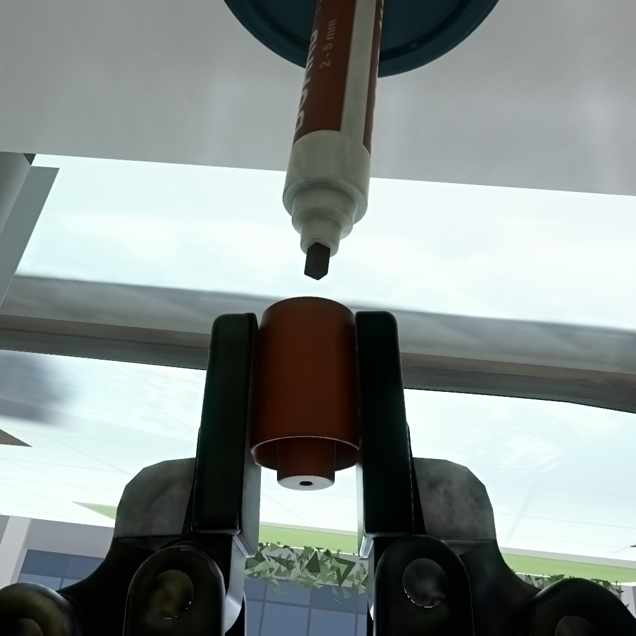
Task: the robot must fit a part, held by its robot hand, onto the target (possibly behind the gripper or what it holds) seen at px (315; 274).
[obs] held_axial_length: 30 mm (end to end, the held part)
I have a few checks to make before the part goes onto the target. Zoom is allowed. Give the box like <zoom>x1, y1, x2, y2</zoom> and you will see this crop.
<zoom>160, 250, 460, 550</zoom>
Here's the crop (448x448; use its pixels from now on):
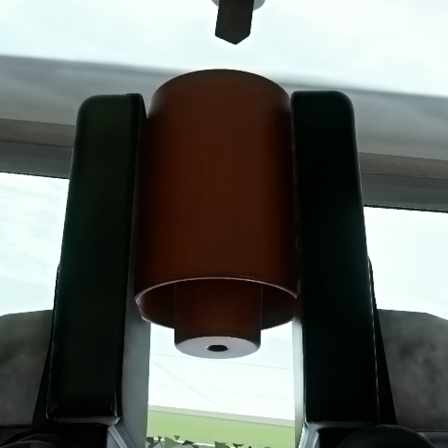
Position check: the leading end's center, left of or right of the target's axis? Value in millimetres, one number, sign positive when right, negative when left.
-0.2
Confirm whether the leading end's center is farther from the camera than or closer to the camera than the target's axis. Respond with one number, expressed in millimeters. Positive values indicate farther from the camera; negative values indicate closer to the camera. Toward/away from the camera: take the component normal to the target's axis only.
1.5
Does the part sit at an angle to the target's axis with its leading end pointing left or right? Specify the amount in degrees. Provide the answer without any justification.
Left, 6°
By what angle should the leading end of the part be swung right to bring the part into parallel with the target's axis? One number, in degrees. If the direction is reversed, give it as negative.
6
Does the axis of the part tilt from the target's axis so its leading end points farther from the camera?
Yes
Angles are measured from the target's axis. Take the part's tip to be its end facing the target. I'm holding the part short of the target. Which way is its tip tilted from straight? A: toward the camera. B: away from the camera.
B
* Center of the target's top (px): (232, 36)
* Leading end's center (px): (221, 108)
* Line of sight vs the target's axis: 58°
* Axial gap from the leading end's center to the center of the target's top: 9.8 mm
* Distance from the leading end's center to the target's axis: 1.5 mm
